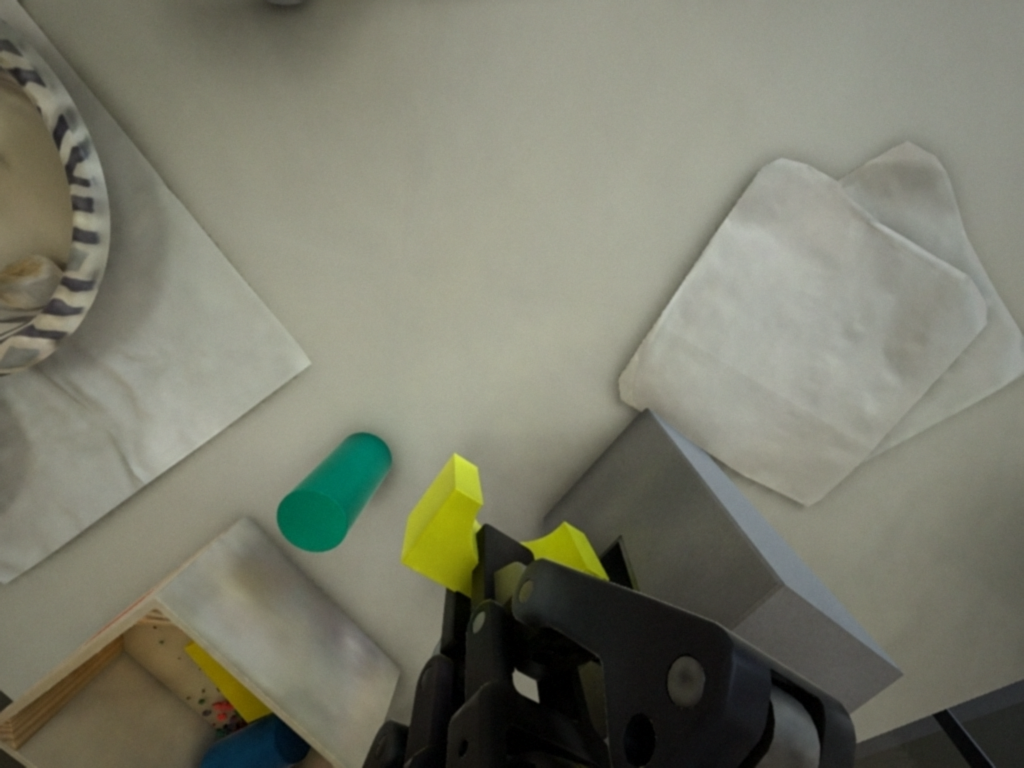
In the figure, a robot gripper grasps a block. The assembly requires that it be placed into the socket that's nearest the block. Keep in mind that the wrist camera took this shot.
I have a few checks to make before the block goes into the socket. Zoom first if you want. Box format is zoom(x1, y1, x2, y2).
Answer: zoom(370, 400, 730, 760)
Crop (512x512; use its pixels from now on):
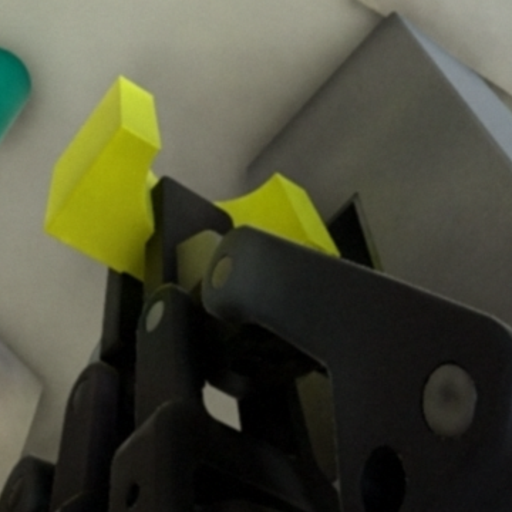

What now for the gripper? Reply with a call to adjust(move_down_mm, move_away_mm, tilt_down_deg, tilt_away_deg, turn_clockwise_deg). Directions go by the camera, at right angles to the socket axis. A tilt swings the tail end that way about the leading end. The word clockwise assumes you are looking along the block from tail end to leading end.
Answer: adjust(-0.1, -8.0, -4, 5, 9)

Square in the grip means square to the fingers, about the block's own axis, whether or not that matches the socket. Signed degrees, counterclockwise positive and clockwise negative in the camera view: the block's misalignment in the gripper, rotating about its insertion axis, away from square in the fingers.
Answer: 8°

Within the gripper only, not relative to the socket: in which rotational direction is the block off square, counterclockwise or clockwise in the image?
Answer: Counterclockwise

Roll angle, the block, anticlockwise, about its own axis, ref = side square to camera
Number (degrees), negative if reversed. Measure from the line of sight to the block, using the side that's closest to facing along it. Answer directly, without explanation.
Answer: -24

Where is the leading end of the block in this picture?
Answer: (286, 264)

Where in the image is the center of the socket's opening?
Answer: (321, 287)

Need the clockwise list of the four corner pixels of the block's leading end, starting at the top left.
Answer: (303, 189), (341, 256), (266, 352), (241, 270)

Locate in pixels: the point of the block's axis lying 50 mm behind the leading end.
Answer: (122, 168)

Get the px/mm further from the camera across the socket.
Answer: 2.3

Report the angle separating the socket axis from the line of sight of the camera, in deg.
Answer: 59°

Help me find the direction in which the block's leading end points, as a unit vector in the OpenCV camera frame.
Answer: [0.80, 0.55, 0.23]

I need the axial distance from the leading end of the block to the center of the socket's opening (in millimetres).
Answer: 6.7 mm

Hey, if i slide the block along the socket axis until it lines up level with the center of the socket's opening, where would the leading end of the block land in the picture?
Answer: (306, 278)
